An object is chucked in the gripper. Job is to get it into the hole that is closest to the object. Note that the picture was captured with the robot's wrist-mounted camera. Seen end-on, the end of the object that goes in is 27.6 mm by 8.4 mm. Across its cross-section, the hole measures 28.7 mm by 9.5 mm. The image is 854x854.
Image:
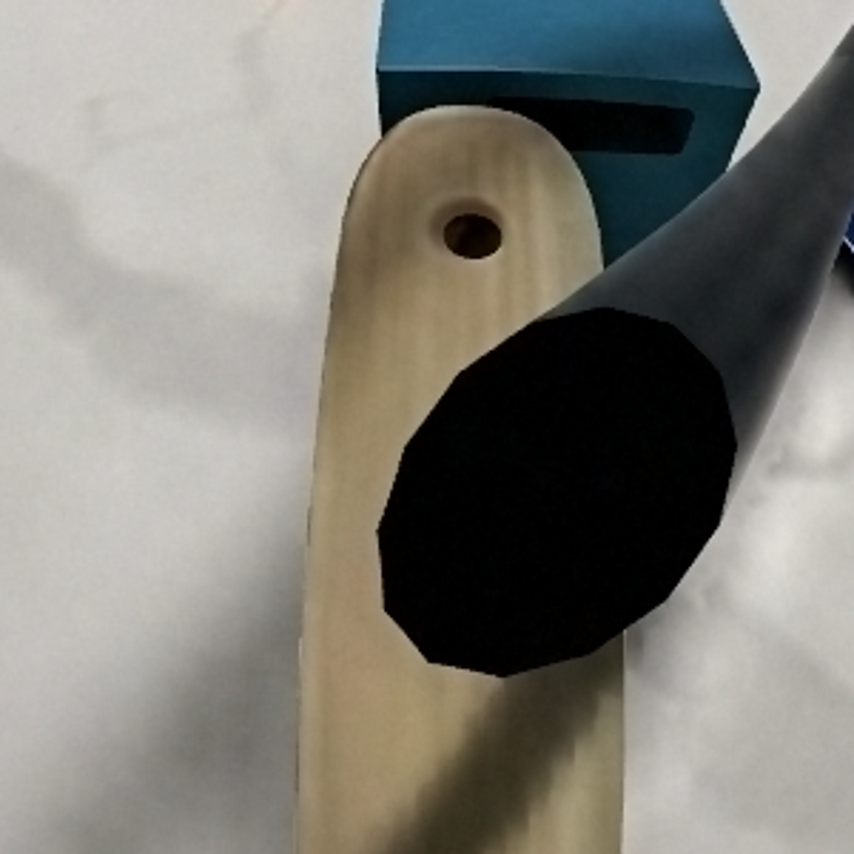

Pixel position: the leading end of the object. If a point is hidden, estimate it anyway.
[474, 125]
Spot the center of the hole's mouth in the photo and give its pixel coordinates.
[589, 126]
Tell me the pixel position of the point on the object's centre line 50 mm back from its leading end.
[458, 527]
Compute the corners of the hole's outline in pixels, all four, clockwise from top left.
[485, 96], [698, 107], [680, 156], [482, 148]
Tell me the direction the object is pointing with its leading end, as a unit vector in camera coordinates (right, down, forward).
[0.04, -0.88, 0.47]
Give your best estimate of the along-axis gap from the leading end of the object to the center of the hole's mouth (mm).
5.1 mm
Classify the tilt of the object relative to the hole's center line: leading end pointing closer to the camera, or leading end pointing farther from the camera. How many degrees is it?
0 deg
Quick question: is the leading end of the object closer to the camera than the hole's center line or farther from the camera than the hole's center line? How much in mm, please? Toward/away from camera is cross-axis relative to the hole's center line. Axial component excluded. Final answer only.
Closer, 7.3 mm
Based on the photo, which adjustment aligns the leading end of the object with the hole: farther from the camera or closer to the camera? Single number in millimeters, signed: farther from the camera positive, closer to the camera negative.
7.3
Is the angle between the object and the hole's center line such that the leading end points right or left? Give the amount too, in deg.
Right, 3 deg
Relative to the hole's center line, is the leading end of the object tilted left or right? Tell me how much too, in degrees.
Right, 3 deg
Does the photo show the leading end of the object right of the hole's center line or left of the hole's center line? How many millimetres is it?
Left, 14.9 mm
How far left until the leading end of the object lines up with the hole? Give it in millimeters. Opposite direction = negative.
-14.9
